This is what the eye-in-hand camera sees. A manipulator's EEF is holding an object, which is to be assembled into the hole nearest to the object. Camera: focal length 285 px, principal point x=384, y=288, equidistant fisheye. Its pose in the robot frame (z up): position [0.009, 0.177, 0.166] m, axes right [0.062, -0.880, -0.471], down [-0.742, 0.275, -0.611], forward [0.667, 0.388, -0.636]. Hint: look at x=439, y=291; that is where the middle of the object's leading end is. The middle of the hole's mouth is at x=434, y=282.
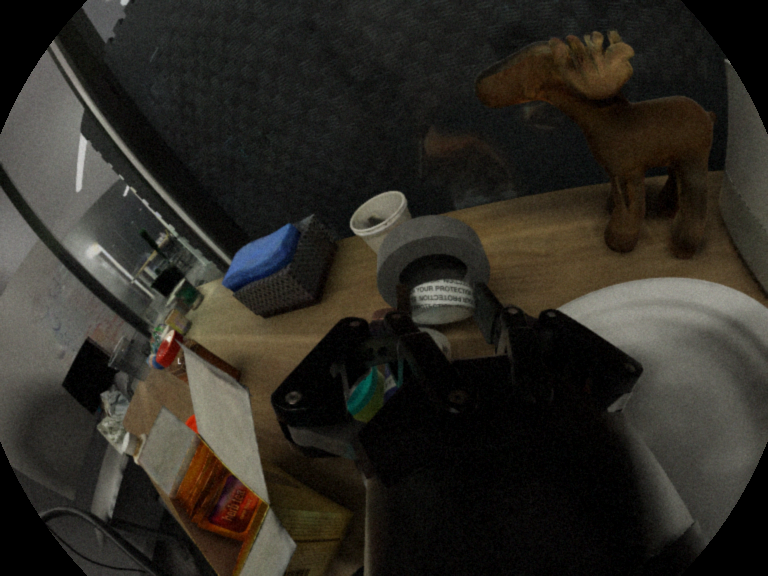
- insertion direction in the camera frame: [0.01, -0.72, 0.69]
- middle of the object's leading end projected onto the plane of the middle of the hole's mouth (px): x=438, y=281
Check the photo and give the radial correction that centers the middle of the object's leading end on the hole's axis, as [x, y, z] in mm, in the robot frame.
[-0.1, 2.3, 0.5]
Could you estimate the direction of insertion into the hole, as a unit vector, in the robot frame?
[1.00, 0.06, 0.00]
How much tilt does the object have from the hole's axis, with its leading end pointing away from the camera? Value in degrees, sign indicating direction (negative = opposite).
-21
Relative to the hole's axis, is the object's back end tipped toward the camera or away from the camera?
away
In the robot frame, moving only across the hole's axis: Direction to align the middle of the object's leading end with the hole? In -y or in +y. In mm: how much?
2.3 mm +y
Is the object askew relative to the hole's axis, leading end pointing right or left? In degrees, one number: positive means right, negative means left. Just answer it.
3
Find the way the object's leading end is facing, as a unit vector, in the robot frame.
[0.94, -0.07, 0.34]
